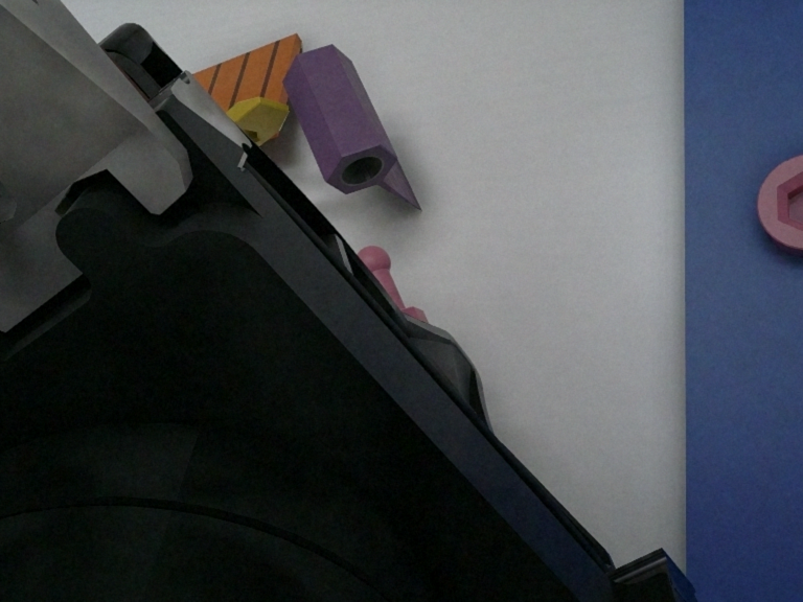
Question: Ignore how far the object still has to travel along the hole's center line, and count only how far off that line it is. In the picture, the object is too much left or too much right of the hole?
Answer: Too much left
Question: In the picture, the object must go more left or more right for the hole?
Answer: More right
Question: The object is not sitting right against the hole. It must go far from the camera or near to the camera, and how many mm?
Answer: Far from the camera, by 5 mm.
